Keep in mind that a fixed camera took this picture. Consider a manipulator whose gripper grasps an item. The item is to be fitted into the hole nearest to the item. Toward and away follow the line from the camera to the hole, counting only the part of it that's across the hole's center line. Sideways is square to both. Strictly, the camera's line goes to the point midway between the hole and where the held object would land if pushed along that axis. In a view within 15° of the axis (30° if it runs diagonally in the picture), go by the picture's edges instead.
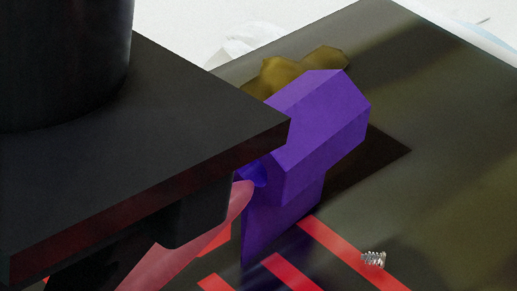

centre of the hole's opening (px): [250, 169]
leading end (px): [251, 183]
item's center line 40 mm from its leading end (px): [154, 265]
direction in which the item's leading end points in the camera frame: [0.65, -0.54, 0.54]
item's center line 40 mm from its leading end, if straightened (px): [155, 256]
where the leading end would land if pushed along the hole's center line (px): [256, 179]
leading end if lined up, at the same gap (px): [245, 173]

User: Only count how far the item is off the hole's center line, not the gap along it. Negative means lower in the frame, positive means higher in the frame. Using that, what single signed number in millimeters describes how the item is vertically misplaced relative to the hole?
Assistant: -3 mm

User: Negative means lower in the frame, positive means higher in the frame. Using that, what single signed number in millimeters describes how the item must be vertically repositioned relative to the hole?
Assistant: +3 mm

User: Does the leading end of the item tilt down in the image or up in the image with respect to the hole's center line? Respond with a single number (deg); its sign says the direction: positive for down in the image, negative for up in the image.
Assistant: -3

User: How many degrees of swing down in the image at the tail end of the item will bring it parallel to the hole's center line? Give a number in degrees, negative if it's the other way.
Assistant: -3

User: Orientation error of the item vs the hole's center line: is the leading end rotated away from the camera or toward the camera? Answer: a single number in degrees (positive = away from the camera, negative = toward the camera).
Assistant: -5

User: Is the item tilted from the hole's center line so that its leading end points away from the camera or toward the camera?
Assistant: toward
